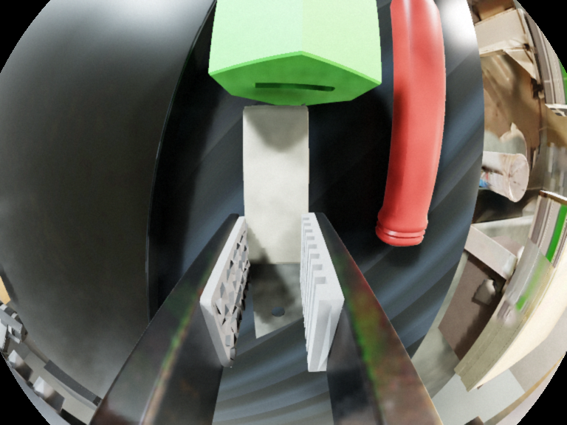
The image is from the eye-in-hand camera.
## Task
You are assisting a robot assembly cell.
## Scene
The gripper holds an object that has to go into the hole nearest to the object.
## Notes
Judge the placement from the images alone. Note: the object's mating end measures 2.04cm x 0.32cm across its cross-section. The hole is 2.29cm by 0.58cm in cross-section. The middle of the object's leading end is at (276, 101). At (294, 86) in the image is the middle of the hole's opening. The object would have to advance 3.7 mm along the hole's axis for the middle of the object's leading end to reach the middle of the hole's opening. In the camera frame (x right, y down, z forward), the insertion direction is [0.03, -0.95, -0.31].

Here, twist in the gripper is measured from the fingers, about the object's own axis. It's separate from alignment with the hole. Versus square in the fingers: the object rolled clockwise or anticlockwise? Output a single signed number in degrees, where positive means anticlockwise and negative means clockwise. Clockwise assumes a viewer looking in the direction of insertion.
-2
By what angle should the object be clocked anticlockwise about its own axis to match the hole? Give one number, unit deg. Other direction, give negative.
2
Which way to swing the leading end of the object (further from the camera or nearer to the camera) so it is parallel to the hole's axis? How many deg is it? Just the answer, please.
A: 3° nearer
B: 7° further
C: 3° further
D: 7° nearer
D
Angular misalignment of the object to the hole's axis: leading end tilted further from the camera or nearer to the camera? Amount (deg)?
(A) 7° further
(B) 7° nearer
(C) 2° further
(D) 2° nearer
A
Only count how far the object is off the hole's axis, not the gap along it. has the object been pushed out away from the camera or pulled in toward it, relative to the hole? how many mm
pushed out away from the camera, 6 mm
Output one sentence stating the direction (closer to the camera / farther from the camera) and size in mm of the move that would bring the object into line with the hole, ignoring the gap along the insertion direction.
Move it 6 mm closer to the camera.
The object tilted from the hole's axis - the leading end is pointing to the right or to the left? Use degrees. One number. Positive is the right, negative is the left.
-1
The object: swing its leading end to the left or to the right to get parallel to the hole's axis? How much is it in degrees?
right, 1°
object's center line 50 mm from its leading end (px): (274, 259)
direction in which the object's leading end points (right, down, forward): [0.02, -0.98, -0.19]
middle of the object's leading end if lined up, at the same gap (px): (293, 98)
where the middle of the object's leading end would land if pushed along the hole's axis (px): (277, 90)
